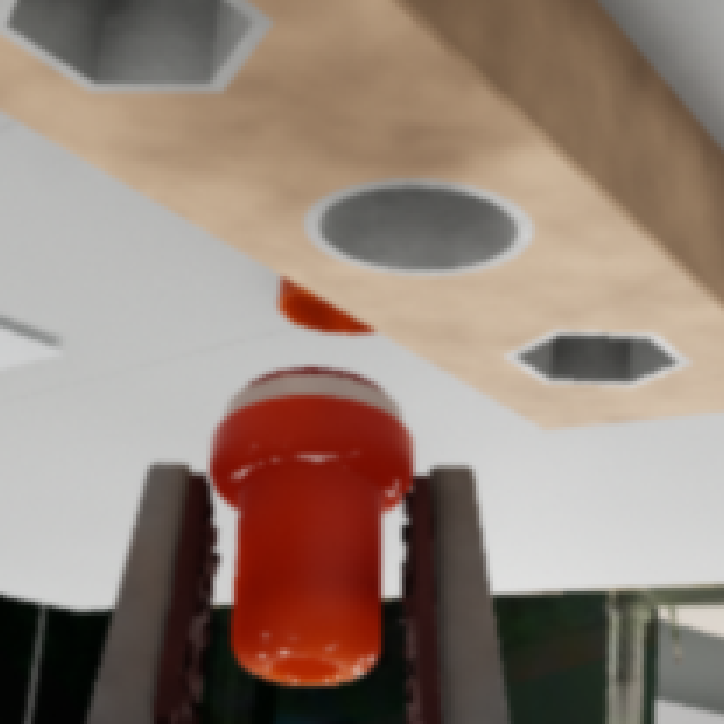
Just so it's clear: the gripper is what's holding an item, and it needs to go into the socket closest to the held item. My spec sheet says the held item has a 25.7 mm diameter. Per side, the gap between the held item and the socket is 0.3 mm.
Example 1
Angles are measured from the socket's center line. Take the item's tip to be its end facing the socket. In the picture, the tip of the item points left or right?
left
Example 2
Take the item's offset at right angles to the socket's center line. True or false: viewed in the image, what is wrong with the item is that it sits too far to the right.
False
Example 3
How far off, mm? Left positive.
12 mm
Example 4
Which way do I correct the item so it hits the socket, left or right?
right
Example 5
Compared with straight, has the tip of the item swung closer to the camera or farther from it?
farther
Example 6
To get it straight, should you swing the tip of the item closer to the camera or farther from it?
closer
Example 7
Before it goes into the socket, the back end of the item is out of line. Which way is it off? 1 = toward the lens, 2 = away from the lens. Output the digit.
1
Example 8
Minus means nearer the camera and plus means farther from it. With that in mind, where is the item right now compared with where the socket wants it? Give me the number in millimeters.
-3 mm
